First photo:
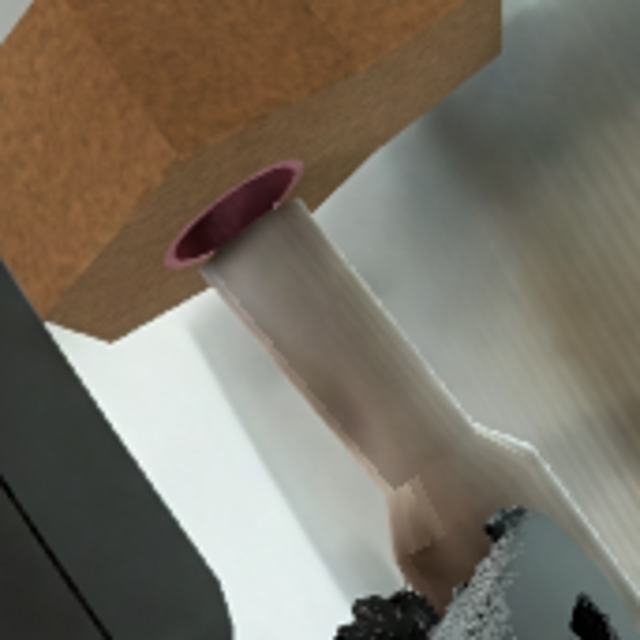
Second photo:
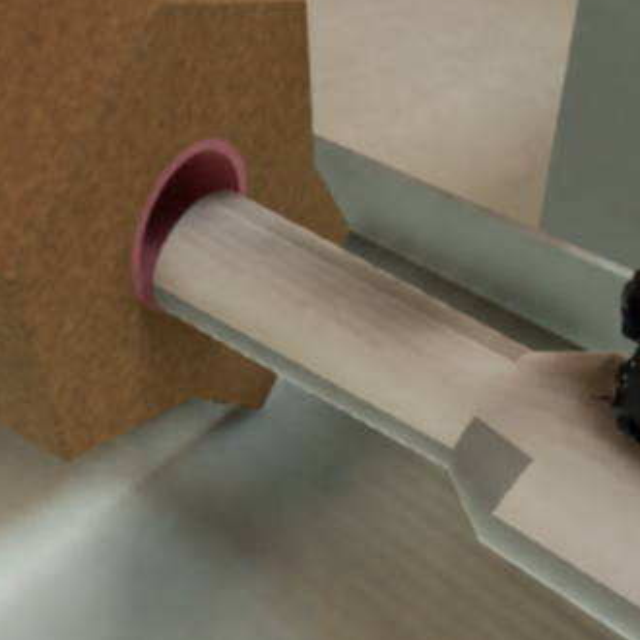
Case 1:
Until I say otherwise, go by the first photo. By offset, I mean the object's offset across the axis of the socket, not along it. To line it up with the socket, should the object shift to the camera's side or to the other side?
the camera's side
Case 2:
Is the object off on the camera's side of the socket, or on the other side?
the other side
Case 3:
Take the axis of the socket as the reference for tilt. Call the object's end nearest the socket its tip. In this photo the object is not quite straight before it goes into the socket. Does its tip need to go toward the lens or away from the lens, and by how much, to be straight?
Away from the lens, 5°
